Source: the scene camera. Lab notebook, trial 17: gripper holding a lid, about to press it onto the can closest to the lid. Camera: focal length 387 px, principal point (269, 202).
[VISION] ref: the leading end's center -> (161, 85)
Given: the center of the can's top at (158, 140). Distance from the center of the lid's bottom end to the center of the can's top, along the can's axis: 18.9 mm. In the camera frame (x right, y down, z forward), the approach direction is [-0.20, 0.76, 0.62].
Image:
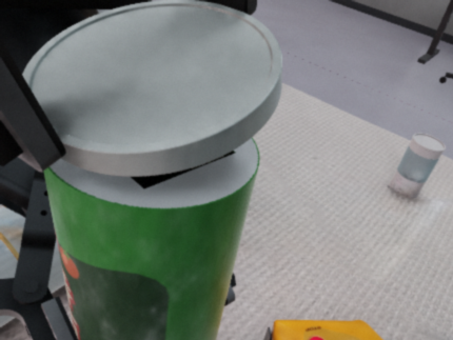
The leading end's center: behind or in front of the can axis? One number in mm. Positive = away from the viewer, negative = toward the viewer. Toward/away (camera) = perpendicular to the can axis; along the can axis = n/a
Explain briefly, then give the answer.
Leading end at (161, 85), can at (158, 140)
Gap along the axis ≈ 18.9 mm
Pushed straight on, it lands at (159, 142)
Its miss has a component of 2.2 px toward the viewer
Scale that way ≈ 1.68 px/mm
Offset = 2.2 / 1.68 = 1.3 mm
So: -1.3

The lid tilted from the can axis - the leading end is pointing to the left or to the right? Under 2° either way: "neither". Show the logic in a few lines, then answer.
Leading end at (161, 85)
10 mm back along its center line: (152, 54)
If it were straight, that would be at (162, 50)
The difference has a component of 10.1 px to the left
At about 3.92 px/mm, that's 10.1 / 3.92 = 2.6 mm
Its rear end leans asin(2.6 / 10) = 15° that way, so its leading end points to the right
So: right

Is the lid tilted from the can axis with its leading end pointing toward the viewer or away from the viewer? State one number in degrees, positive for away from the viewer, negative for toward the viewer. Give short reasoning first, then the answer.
Leading end at (161, 85)
10 mm back along its center line: (152, 54)
If it were straight, that would be at (162, 50)
The difference has a component of 2.6 px toward the viewer
At about 1.36 px/mm, that's 2.6 / 1.36 = 1.9 mm
Its rear end leans asin(1.9 / 10) = 11° that way, so its leading end points away from the viewer
So: 11

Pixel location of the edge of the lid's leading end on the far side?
(157, 24)

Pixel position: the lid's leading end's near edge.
(166, 174)

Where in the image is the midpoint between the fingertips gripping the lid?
(142, 67)

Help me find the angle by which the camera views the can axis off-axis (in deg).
58

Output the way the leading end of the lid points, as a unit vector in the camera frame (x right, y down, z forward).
[0.02, 0.60, 0.80]
